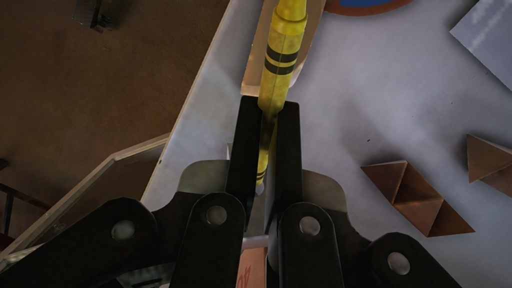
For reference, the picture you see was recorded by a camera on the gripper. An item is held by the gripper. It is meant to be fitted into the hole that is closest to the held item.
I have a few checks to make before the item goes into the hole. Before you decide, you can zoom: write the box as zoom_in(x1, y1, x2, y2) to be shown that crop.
zoom_in(200, 110, 300, 210)
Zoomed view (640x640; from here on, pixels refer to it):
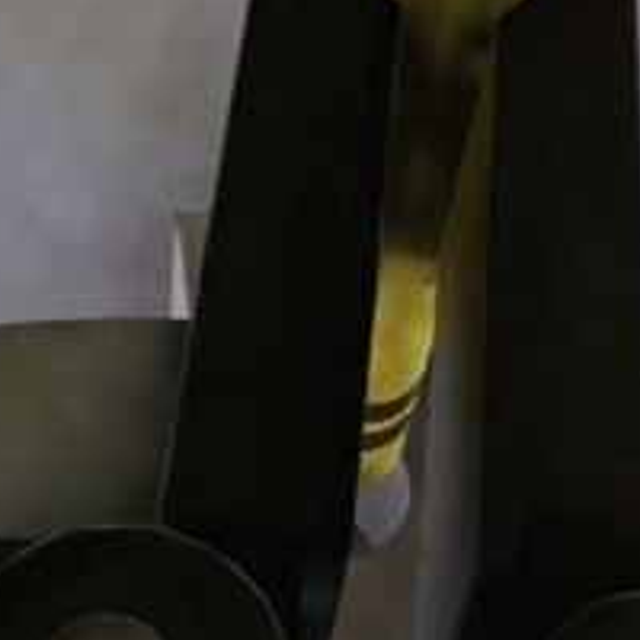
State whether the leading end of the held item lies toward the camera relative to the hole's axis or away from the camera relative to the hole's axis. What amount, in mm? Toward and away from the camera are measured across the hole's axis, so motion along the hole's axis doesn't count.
Away, 3.2 mm
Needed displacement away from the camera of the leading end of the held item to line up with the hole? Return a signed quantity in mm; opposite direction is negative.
-3.2
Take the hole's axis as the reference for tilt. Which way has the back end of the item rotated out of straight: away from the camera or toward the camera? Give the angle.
Away from the camera, 4°
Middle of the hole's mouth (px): x=336, y=486
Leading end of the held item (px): x=345, y=439
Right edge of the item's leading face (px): x=401, y=453
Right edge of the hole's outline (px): x=408, y=504
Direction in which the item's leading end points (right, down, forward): [-0.11, 0.56, 0.82]
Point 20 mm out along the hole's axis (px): x=367, y=364
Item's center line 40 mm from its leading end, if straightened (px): x=420, y=138
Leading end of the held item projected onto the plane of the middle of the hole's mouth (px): x=343, y=445
